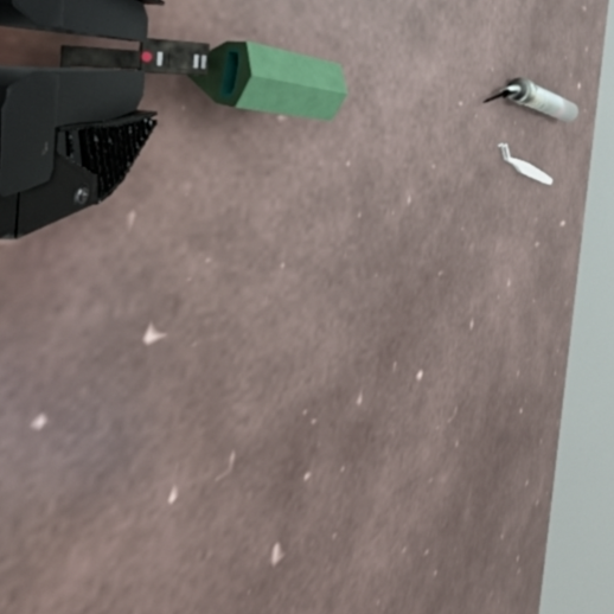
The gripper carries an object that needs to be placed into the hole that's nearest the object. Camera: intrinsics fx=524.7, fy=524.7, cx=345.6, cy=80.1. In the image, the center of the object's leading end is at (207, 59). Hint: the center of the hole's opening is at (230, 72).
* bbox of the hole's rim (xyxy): [222, 51, 238, 94]
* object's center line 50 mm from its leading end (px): (67, 49)
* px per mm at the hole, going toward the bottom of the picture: 2.6
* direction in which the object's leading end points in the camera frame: [0.82, 0.05, 0.58]
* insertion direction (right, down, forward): [0.70, 0.15, 0.70]
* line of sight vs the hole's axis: 58°
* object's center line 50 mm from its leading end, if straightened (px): (75, 32)
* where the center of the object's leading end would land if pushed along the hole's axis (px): (217, 61)
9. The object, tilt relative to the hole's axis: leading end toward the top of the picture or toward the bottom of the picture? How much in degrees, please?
up, 7°
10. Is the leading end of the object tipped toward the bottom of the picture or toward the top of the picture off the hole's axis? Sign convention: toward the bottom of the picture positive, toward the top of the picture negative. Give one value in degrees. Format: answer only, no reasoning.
-7
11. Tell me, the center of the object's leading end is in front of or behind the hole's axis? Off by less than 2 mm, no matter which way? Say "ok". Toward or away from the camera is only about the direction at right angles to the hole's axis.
behind
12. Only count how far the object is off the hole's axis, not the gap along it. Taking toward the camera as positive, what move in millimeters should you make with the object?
11.5 mm
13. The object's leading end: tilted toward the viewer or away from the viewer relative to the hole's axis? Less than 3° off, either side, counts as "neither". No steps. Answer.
toward
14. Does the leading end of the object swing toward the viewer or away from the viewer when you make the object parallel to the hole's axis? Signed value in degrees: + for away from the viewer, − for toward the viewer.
9
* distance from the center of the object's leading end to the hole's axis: 12.0 mm
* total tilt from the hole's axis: 11°
